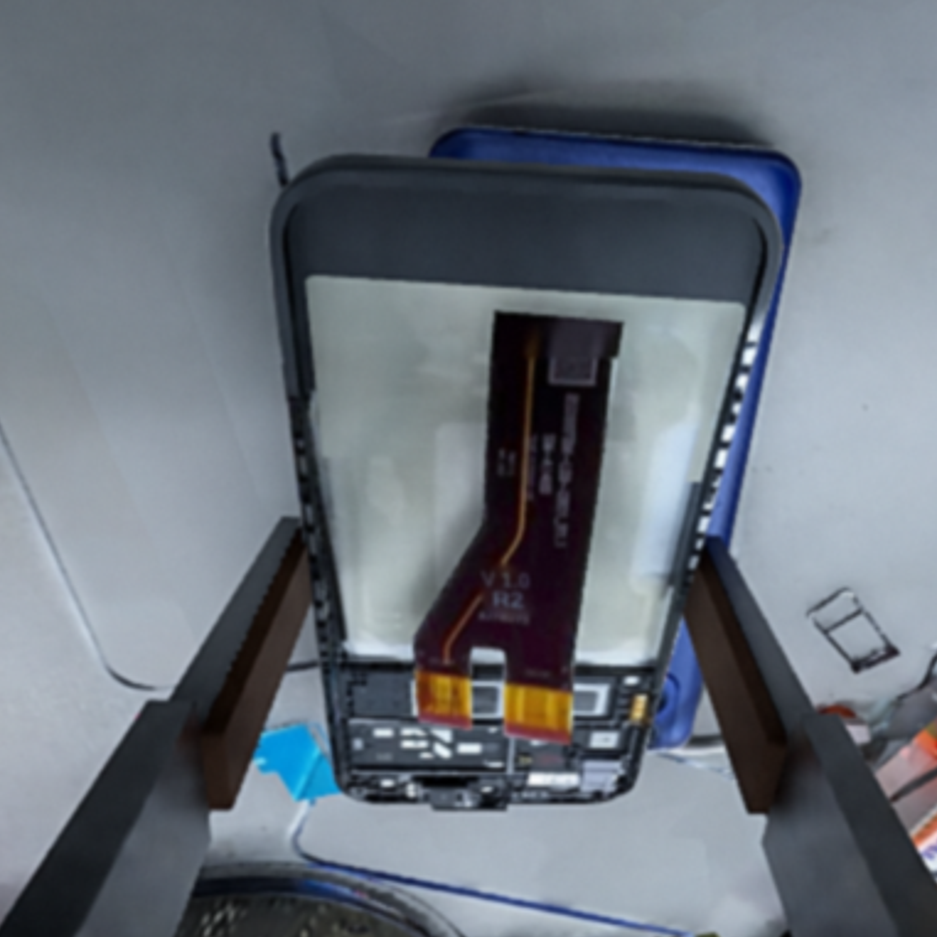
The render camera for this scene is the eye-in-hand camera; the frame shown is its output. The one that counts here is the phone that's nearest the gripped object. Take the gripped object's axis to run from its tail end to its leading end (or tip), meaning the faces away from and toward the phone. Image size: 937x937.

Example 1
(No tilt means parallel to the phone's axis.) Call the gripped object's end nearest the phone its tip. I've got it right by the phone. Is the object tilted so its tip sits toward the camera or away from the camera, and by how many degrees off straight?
Tip toward the camera, 9°
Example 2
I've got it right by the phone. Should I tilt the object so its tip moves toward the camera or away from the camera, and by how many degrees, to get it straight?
Tip away from the camera, 9°
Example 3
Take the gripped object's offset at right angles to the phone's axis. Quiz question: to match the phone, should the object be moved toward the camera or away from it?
Away from it
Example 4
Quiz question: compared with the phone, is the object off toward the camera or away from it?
Toward it
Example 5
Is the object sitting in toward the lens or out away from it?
in
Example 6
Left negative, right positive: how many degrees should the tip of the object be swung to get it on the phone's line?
-5°
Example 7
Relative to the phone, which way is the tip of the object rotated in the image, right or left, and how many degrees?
Right, 5 degrees
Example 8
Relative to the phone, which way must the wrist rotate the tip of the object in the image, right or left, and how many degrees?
Left, 5 degrees
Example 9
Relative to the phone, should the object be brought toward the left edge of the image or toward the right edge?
It should be brought toward the right edge.
